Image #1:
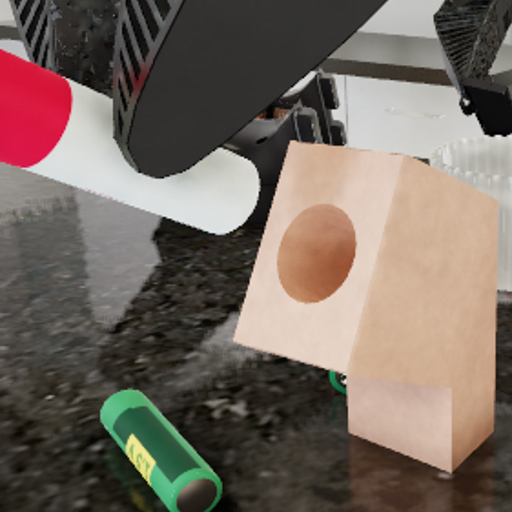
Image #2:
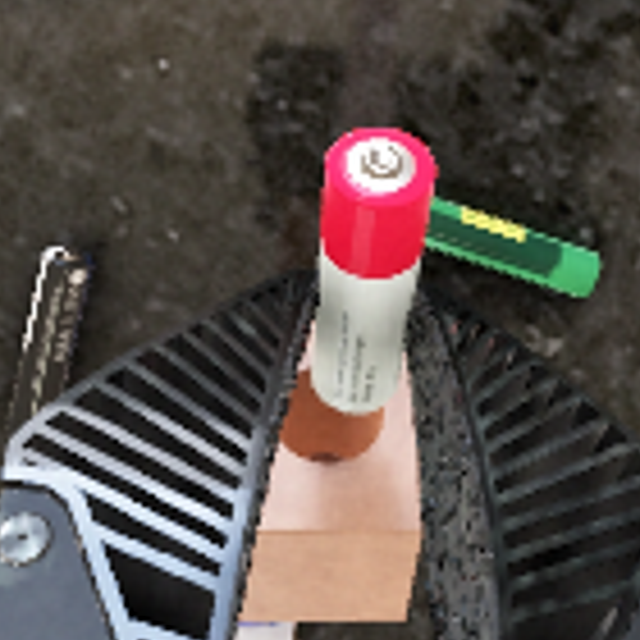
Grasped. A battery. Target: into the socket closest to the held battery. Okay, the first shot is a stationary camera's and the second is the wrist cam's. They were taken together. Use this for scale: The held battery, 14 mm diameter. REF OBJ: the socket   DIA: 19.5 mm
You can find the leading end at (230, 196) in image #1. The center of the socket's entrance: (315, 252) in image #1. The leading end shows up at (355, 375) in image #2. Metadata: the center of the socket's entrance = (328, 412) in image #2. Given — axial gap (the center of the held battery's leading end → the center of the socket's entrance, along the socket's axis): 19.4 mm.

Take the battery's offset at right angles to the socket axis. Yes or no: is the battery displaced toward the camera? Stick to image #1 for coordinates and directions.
No
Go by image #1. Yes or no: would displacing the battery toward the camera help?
Yes
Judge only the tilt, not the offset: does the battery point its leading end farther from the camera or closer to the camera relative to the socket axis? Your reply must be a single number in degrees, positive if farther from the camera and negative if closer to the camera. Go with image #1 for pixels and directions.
-1
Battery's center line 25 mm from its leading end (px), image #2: (367, 279)
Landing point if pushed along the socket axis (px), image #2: (349, 441)
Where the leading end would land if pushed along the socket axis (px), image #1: (309, 222)
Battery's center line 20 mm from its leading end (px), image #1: (129, 156)
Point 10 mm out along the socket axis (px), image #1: (277, 241)
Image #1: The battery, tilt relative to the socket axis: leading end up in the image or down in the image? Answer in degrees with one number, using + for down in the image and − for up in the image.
2
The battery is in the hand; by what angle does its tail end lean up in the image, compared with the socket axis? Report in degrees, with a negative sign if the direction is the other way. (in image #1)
2
